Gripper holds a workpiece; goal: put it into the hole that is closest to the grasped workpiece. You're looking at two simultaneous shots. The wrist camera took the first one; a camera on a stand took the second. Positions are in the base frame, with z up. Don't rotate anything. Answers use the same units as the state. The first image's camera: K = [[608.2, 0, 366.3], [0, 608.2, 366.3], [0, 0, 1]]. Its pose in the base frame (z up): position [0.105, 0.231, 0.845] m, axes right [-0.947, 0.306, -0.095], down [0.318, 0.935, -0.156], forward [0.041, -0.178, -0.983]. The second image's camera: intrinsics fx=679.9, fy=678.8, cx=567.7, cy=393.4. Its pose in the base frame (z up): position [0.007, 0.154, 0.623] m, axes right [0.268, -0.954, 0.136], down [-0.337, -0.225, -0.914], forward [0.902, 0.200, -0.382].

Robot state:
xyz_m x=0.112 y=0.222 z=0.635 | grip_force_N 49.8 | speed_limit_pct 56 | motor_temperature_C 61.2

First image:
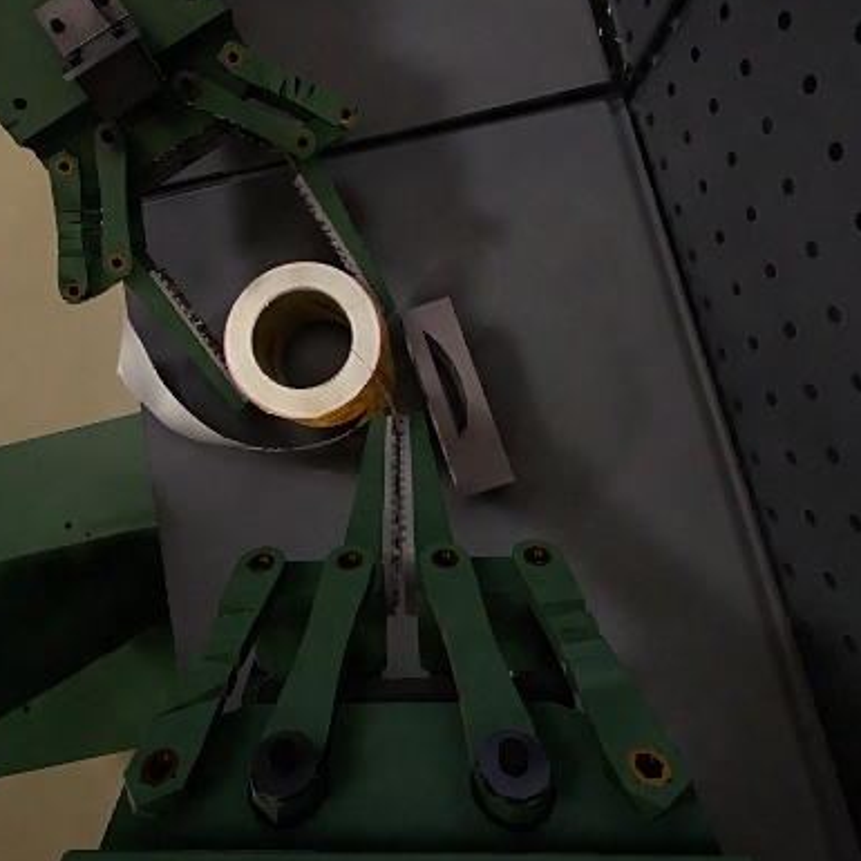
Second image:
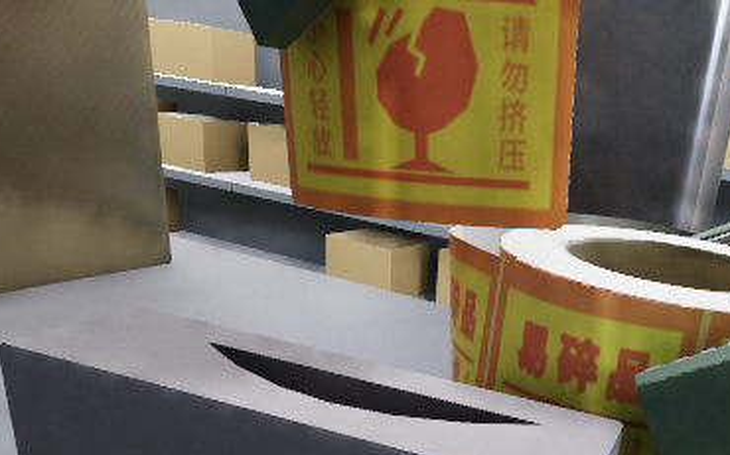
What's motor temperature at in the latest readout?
61.2 C
